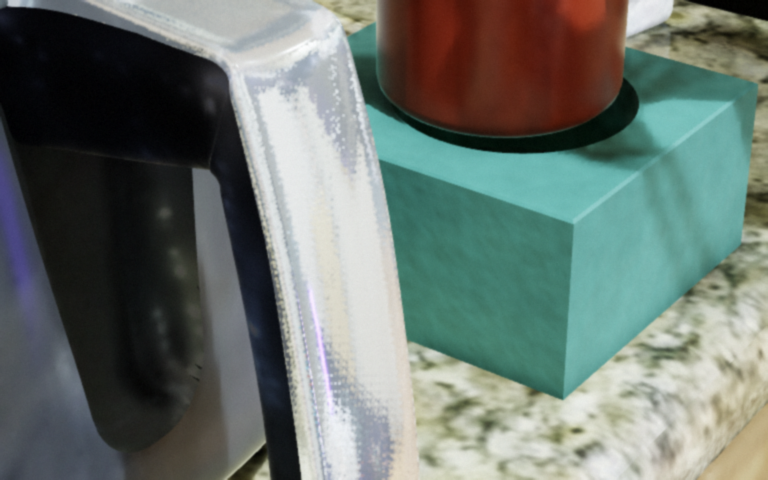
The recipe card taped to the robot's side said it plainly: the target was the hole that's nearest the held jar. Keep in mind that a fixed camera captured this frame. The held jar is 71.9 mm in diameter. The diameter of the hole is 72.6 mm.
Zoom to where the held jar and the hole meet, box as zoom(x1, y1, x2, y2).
zoom(298, 0, 768, 470)
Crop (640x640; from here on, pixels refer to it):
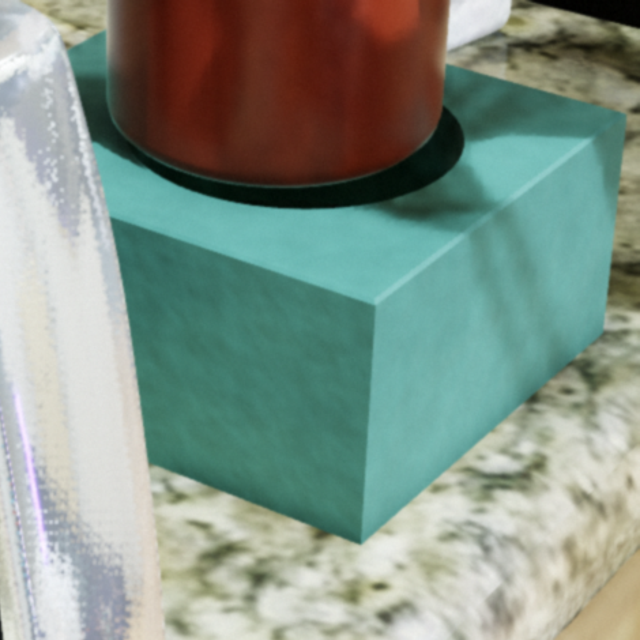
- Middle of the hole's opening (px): (294,132)
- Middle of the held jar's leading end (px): (273,117)
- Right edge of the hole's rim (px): (464,138)
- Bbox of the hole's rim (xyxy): [125, 63, 464, 209]
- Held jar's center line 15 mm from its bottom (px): (275,53)
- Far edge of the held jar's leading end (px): (276,49)
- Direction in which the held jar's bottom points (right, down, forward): [-0.01, 0.86, 0.52]
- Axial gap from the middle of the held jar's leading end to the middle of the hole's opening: 1.5 mm
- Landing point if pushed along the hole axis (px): (273,123)
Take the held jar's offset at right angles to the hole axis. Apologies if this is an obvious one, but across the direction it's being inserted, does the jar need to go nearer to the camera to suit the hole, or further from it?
nearer
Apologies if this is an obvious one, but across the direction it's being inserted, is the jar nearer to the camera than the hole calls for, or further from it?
further
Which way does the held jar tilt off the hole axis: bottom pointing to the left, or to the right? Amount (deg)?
0 degrees
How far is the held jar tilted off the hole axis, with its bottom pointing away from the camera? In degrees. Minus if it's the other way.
+2
